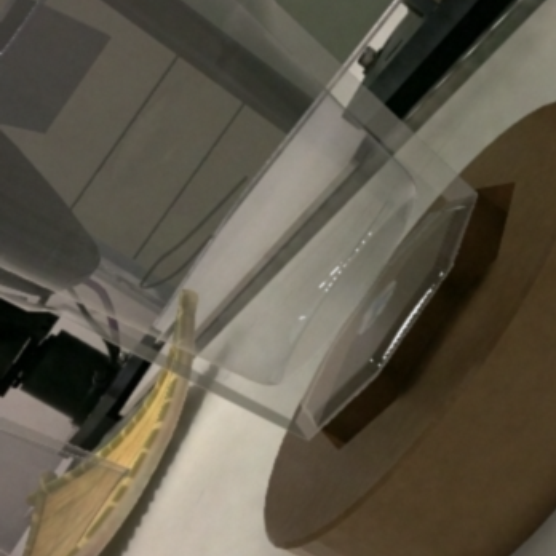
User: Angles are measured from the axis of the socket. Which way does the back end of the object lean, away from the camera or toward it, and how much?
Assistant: Away from the camera, 2 degrees.

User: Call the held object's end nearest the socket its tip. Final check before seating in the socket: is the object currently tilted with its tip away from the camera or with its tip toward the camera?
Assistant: It is tilted with its tip 2° toward the camera.

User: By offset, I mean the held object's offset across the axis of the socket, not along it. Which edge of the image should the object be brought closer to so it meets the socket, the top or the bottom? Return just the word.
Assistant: top

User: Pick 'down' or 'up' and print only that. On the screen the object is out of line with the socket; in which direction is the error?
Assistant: down
